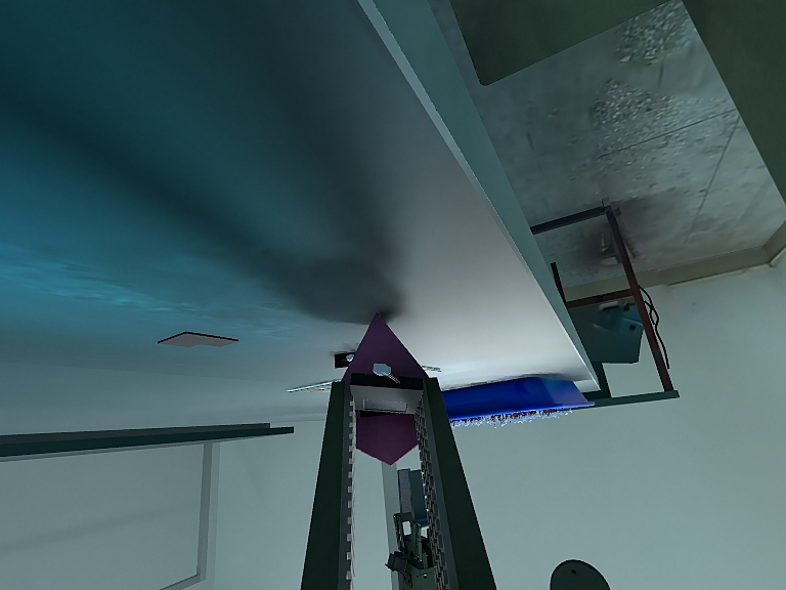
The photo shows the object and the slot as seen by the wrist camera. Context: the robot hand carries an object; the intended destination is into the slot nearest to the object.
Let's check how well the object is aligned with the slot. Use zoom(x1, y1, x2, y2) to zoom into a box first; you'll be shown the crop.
zoom(330, 350, 440, 460)
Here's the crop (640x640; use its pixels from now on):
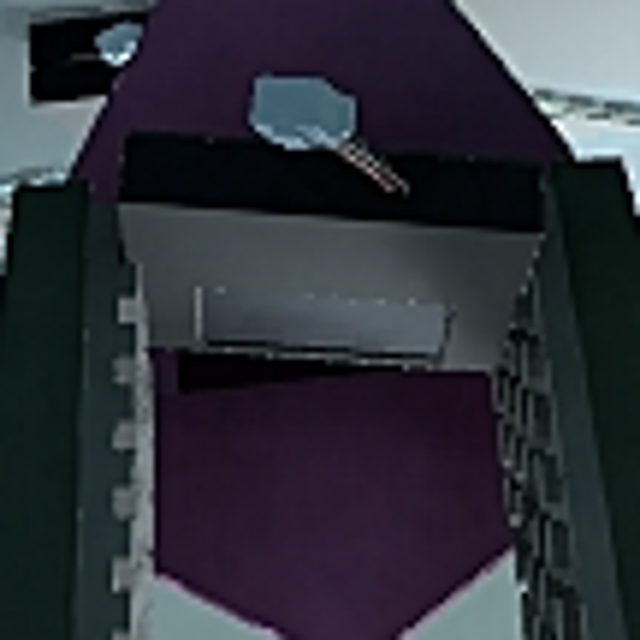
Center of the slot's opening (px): (324, 336)
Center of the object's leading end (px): (321, 327)
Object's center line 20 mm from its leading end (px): (328, 236)
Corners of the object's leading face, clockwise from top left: (148, 281), (499, 308), (497, 373), (141, 346)
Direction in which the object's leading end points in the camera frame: [-0.04, 0.52, 0.85]
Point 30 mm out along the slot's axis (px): (284, 311)
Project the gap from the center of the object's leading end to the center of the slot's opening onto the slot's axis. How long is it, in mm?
Can't tell exactly from nearly end-on: probably 1 to 19 mm. A side view would settle it.
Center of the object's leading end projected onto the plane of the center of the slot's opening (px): (329, 331)
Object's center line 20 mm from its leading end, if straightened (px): (295, 309)
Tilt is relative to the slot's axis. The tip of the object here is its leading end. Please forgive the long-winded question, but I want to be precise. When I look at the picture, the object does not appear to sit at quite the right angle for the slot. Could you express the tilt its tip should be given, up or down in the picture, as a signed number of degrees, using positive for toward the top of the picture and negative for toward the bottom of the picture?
+12°
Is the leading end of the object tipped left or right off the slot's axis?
Left
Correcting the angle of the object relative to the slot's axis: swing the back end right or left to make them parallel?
Left
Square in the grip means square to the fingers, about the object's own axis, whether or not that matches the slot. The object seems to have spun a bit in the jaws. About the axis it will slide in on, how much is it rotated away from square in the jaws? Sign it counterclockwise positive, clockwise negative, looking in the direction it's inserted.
-7°
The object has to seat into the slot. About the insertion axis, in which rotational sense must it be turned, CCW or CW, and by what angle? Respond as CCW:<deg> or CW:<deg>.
CCW:10
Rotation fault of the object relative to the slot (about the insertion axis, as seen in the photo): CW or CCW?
CW
